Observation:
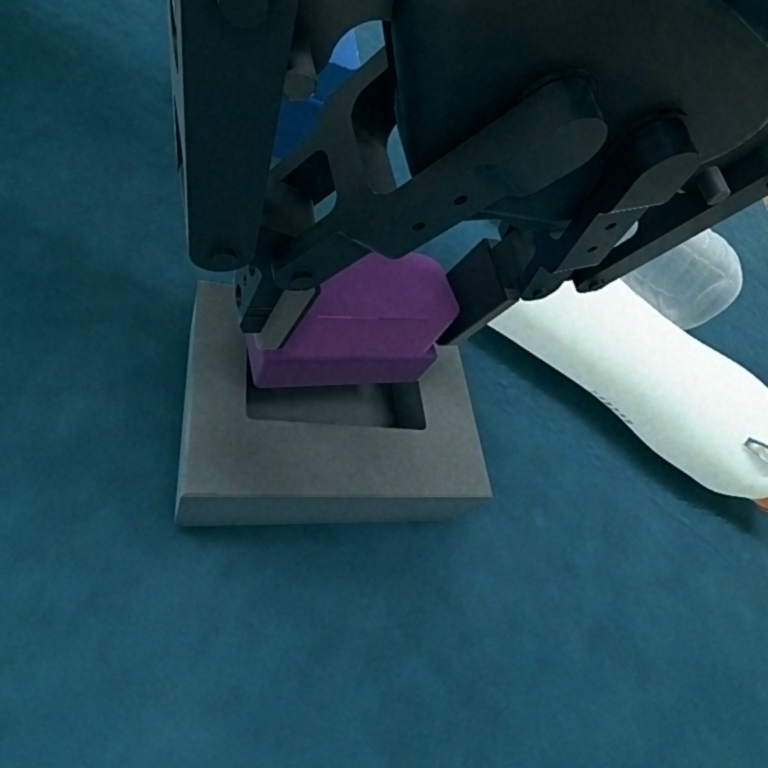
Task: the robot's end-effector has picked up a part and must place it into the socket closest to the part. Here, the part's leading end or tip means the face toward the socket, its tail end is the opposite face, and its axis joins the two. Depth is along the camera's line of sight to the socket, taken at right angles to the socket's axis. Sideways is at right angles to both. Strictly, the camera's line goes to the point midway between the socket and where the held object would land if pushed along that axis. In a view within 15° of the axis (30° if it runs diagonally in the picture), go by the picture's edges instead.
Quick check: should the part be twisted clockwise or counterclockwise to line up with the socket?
clockwise
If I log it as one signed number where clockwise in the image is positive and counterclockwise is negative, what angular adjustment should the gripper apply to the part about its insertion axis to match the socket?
9°
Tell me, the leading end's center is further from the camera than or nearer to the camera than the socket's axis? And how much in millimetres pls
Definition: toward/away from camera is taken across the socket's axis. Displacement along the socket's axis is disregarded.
further, 10 mm
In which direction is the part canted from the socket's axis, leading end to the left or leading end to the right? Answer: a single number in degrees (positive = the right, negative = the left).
0
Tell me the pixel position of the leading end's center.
(334, 347)
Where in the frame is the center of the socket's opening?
(339, 382)
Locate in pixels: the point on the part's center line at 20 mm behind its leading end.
(353, 316)
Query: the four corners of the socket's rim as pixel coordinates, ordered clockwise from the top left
(247, 331), (413, 353), (427, 430), (245, 418)
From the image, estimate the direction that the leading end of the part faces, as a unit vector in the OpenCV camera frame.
[-0.41, 0.49, 0.77]
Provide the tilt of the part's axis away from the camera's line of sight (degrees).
40°
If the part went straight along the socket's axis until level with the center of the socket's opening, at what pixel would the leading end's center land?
(331, 352)
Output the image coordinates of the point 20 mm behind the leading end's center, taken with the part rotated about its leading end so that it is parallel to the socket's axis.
(352, 316)
